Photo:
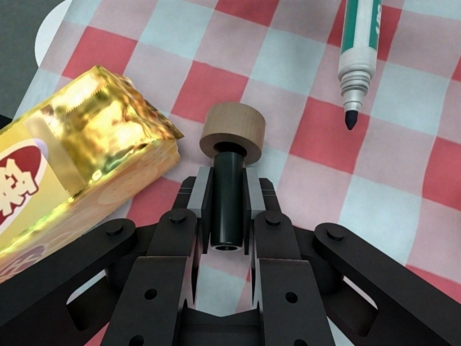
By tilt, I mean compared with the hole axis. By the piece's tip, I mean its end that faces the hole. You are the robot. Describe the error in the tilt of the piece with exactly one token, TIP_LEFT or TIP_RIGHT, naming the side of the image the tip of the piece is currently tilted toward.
TIP_LEFT
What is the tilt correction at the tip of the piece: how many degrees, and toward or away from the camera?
5° toward the camera
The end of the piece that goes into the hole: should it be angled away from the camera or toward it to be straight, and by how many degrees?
Toward the camera, 5°
